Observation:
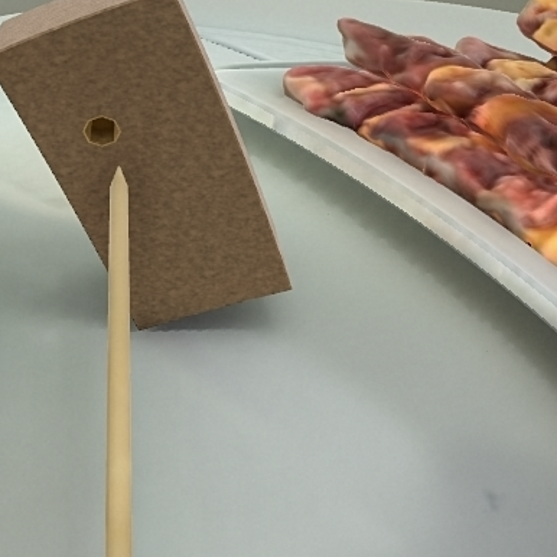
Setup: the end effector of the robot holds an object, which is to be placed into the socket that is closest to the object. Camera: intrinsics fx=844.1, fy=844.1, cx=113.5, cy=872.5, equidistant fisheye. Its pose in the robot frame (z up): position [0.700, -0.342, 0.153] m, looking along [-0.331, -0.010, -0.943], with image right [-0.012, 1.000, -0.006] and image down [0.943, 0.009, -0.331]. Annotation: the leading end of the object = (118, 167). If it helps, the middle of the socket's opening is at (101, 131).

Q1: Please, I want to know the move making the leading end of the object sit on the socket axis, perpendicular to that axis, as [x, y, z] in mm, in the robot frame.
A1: [0.0, -4.4, 9.0]
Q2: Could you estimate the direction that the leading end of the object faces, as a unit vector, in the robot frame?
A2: [-1.00, -0.01, 0.07]
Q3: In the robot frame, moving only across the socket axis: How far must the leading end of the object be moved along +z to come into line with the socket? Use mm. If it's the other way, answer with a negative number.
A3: 9.0
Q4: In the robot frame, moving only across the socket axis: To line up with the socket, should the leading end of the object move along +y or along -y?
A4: -y
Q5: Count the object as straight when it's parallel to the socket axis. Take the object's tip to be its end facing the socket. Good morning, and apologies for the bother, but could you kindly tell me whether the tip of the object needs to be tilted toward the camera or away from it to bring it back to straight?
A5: Away
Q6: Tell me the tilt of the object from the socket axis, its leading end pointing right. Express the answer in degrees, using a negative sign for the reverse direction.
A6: -1
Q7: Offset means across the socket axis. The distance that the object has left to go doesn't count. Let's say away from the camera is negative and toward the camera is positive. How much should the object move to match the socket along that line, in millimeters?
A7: +8.8 mm
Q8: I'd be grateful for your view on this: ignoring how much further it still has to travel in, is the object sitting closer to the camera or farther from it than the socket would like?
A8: farther
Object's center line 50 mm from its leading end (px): (118, 261)
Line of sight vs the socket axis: 20 degrees
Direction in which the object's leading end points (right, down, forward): [0.00, -0.97, 0.26]
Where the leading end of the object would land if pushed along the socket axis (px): (119, 159)
